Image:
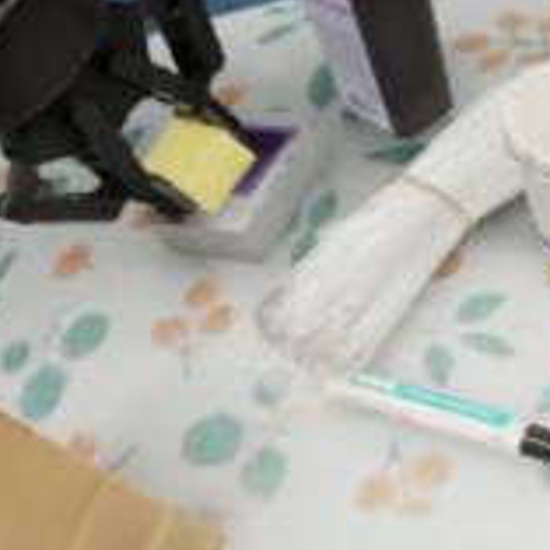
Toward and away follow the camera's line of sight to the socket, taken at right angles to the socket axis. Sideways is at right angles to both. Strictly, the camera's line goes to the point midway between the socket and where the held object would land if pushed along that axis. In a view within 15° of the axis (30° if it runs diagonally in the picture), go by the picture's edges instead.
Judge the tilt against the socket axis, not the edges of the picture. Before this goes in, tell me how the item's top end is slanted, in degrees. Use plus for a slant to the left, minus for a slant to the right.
+10°
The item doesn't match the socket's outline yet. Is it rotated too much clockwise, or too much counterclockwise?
It's rotated too much clockwise.
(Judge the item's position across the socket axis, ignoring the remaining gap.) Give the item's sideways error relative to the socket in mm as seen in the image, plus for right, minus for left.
-16.2 mm
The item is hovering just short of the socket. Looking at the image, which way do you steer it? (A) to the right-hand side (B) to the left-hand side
A
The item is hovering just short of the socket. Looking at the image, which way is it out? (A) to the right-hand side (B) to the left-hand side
B
